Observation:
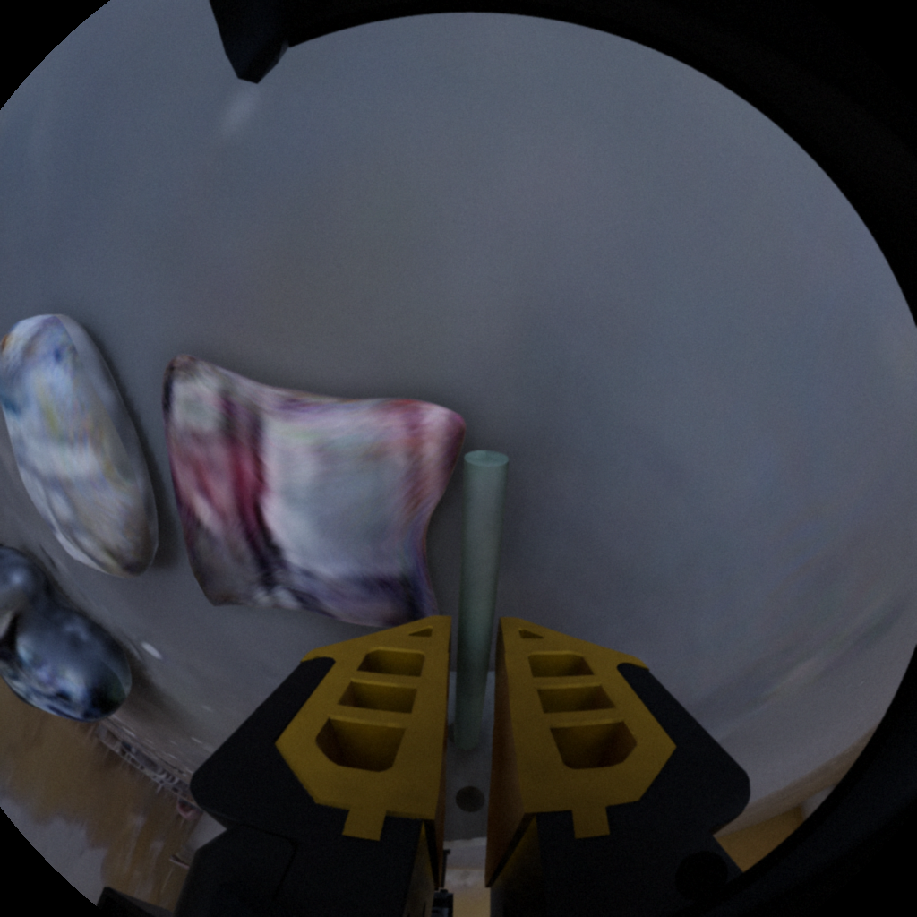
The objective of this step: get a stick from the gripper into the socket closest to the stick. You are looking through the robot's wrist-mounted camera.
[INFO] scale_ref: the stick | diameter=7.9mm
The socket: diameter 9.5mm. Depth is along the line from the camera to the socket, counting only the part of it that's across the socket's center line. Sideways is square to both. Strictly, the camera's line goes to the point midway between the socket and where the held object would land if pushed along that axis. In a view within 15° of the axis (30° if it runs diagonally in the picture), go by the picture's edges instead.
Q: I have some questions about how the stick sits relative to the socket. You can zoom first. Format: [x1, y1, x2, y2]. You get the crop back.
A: [390, 690, 510, 810]
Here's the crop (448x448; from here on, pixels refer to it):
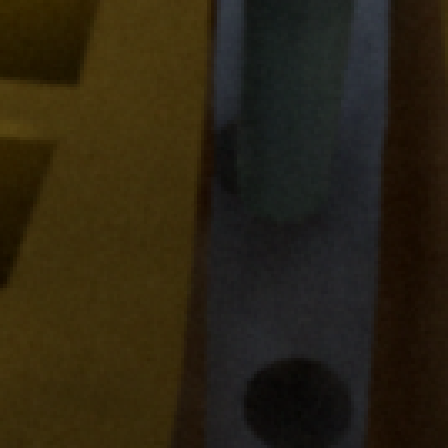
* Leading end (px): [283, 182]
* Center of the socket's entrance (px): [258, 159]
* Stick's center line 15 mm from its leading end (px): [291, 98]
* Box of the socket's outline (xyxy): [207, 115, 309, 204]
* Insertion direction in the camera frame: [-0.24, 0.85, 0.46]
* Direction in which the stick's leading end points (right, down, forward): [-0.03, 0.93, 0.36]
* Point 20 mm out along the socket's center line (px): [316, 77]
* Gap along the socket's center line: 9.6 mm
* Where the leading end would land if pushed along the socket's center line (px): [256, 216]
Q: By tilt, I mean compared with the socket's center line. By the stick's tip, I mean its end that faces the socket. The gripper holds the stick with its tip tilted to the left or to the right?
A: The tip is tilted to the right.
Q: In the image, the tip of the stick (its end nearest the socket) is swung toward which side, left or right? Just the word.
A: right
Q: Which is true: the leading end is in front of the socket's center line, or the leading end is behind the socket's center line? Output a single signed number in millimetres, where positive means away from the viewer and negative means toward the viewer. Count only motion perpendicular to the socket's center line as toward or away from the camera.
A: -5.2
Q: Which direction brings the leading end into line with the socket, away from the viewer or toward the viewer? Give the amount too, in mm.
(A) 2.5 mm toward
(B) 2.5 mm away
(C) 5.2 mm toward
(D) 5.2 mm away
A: D
